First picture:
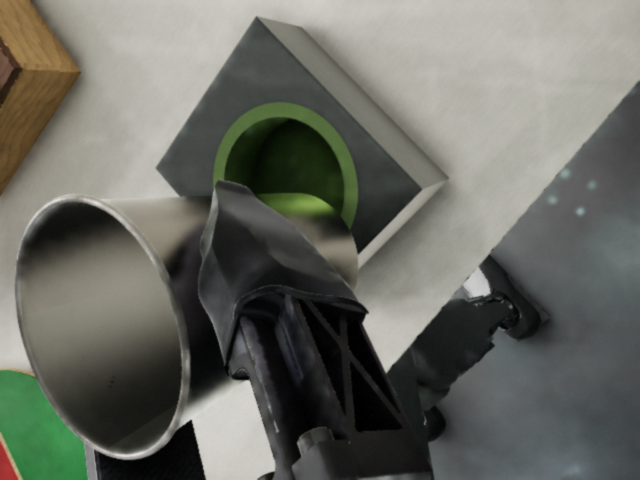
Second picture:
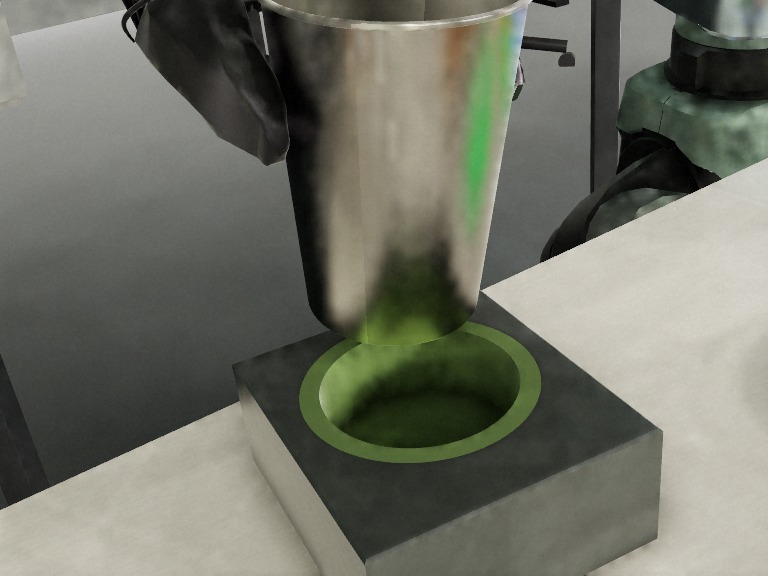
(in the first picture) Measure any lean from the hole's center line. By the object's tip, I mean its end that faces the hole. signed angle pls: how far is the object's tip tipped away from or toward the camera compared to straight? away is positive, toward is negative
-6°
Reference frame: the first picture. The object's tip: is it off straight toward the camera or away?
Toward, by 6°.
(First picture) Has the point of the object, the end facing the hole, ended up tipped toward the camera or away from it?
Toward the camera
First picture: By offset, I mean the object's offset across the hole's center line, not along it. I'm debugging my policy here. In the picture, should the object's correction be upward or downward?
Upward
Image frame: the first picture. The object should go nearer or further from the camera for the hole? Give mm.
Further, 5.1 mm.
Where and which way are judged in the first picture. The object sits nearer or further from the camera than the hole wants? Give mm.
Nearer, 5.1 mm.
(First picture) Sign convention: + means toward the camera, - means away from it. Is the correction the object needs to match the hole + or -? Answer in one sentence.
The correction is -.
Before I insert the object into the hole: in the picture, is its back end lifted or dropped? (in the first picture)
Lifted
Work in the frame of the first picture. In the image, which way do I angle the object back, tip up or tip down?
Tip up
